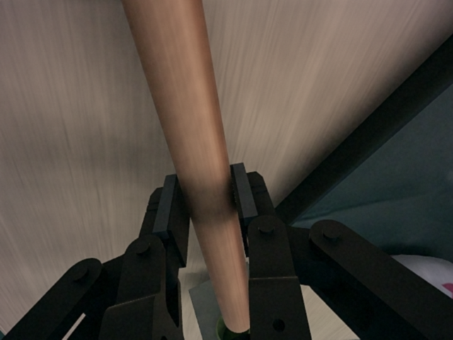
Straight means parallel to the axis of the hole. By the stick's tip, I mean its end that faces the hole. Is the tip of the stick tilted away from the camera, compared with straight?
No

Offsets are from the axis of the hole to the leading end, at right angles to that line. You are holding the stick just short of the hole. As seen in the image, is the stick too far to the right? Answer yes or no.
Yes

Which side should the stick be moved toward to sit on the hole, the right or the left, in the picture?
left

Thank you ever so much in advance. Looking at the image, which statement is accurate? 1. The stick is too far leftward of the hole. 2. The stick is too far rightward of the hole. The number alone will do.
2

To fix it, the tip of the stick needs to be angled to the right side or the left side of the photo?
It needs to be angled to the right side.
